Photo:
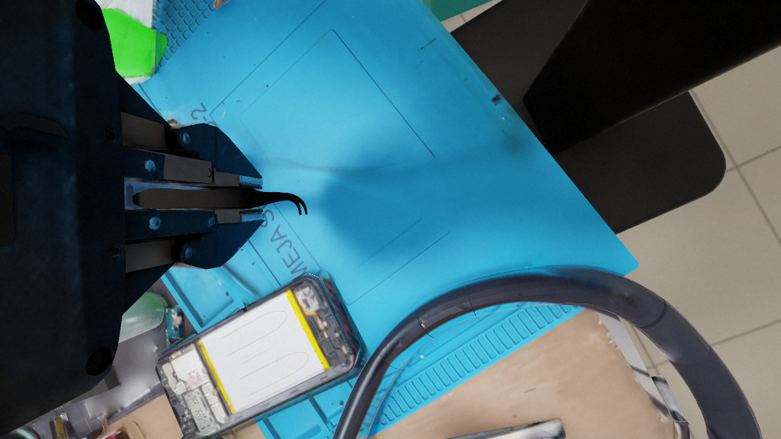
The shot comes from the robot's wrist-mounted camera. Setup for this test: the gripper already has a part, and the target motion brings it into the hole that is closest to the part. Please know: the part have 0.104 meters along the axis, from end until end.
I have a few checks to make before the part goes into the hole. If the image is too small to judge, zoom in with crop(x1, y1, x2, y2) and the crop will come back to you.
crop(110, 140, 210, 240)
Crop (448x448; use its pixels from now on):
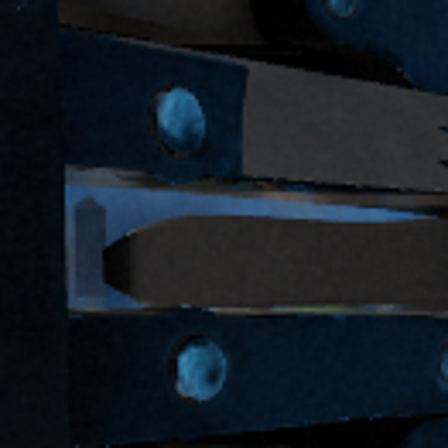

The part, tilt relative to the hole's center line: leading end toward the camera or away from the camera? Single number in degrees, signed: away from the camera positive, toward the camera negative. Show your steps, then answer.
If it were straight, the part would be seen about 40° from end-on
It's seen about 36° from end-on
Its rear end leans 40 - 36 = 4° toward the camera, so its leading end points away from the camera
Final answer: 4

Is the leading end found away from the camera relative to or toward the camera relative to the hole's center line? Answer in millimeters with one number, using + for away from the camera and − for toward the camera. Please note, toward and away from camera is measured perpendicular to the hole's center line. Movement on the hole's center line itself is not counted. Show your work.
Leading end at [112, 266], hole at [90, 252]
Gap along the axis ≈ 1.1 mm
Pushed straight in, it lands at [105, 266]
Its miss has a component of 13.8 px away from the camera
Scale that way ≈ 8.16 px/mm
Offset = 13.8 / 8.16 = 1.7 mm
Final answer: 1.7

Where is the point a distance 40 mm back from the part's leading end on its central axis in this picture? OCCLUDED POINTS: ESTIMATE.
[373, 264]

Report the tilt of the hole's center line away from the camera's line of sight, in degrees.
39°

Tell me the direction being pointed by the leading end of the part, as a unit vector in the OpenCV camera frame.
[-0.97, -0.01, 0.26]

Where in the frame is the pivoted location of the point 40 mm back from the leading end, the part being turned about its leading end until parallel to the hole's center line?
[392, 266]

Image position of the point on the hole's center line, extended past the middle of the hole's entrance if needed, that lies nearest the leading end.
[98, 252]
